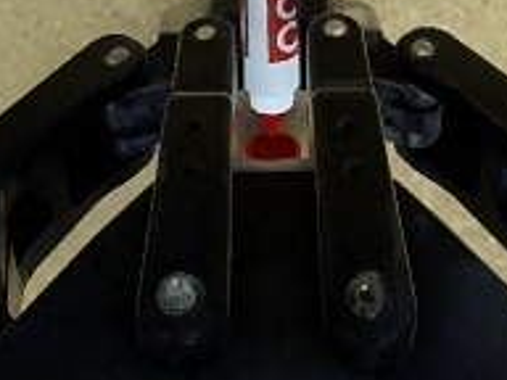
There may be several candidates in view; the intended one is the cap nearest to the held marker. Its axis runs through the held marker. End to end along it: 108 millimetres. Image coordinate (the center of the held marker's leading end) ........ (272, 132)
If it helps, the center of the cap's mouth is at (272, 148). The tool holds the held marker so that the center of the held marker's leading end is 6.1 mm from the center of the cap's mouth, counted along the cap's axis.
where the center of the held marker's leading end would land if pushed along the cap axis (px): (272, 152)

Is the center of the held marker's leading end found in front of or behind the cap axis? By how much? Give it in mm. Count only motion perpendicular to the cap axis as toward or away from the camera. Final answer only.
in front, 2 mm
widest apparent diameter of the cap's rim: 46 px
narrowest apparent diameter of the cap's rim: 30 px
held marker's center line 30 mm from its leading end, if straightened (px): (269, 34)
